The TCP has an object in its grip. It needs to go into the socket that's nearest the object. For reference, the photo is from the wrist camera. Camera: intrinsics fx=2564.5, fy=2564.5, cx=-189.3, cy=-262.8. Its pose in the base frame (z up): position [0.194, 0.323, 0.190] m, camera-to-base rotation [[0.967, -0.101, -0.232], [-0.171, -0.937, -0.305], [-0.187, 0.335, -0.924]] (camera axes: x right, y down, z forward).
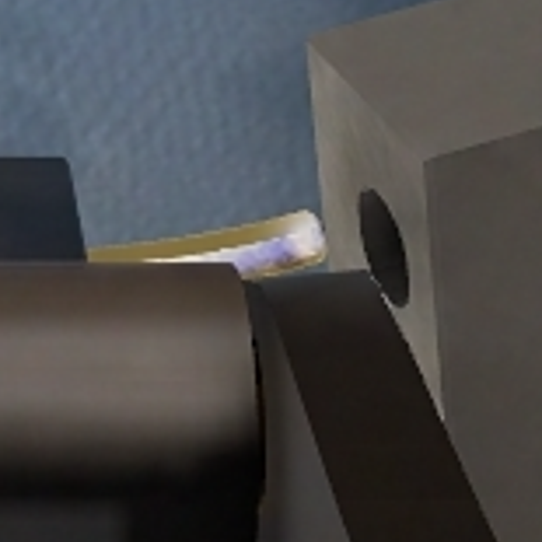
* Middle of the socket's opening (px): (383, 247)
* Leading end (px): (322, 235)
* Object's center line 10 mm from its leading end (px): (173, 255)
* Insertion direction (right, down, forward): [0.96, -0.23, 0.17]
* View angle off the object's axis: 73°

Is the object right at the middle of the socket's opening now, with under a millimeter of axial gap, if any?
No
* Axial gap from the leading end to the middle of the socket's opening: 3.0 mm
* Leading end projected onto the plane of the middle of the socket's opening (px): (365, 223)
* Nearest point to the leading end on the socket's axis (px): (340, 259)
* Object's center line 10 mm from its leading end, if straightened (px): (178, 277)

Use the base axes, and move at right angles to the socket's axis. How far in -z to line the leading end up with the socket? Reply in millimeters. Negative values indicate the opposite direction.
-2.4

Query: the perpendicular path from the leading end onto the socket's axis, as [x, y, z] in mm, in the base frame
[1.1, -0.4, 2.4]

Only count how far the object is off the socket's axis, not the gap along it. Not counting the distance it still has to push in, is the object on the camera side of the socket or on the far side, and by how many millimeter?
On the far side, 2.0 mm.

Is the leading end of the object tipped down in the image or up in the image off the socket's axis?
Down

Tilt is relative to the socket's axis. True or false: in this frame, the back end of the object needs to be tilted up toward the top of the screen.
False

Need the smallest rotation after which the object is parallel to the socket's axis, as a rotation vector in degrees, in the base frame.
[3, 5, 6]

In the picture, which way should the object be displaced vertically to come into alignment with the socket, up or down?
Down

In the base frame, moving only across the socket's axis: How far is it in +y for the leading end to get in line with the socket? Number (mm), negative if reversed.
-0.4
